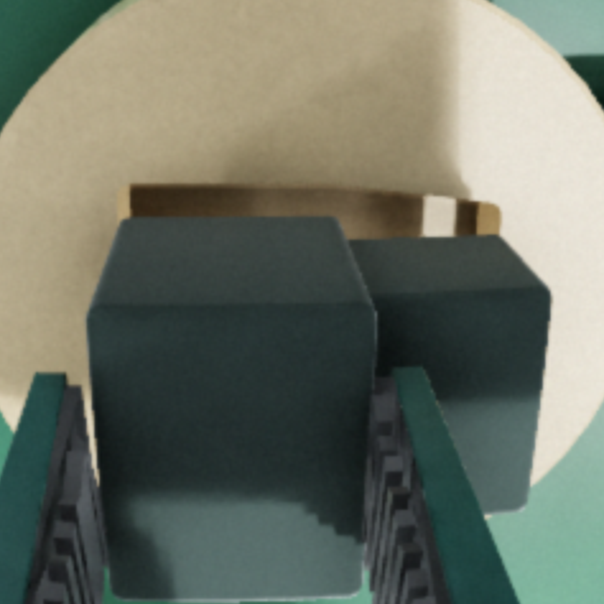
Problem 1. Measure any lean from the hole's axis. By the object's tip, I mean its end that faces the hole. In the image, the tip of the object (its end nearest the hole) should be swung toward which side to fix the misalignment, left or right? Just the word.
right
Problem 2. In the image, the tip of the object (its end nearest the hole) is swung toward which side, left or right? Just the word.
left
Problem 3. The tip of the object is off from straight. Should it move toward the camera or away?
toward
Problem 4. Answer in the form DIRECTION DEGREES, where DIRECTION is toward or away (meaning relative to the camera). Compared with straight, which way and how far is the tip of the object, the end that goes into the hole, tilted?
away 4
